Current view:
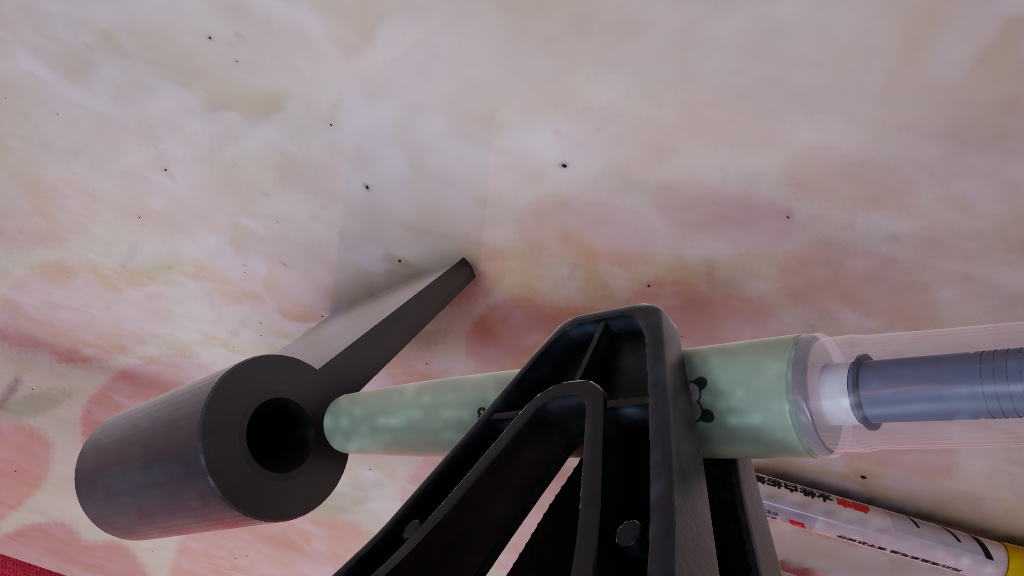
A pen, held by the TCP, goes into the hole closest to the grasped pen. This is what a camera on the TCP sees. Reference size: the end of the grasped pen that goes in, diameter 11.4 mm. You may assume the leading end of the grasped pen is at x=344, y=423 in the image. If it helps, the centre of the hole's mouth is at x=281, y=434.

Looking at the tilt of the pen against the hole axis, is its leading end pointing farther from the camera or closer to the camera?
Farther
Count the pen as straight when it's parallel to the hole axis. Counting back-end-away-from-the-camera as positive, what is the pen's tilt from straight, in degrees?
-3 degrees
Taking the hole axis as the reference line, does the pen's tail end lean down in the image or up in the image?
Down
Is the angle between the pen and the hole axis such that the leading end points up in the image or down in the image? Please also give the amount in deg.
6° up
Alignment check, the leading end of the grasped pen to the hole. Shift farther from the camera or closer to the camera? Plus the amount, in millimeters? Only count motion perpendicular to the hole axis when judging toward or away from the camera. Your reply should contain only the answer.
9.5 mm closer
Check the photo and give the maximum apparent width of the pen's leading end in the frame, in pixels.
58
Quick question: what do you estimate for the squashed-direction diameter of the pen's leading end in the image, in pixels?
49
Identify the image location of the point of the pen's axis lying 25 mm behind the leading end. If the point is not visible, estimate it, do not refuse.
x=441, y=417
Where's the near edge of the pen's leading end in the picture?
x=319, y=430
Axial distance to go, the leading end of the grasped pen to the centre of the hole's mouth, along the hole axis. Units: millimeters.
4.0 mm
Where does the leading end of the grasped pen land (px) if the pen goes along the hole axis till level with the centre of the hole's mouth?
x=331, y=427
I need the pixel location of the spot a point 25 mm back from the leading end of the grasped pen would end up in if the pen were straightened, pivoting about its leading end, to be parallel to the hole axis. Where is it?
x=443, y=397
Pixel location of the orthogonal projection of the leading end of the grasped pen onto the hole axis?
x=294, y=431
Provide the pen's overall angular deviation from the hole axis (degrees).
7
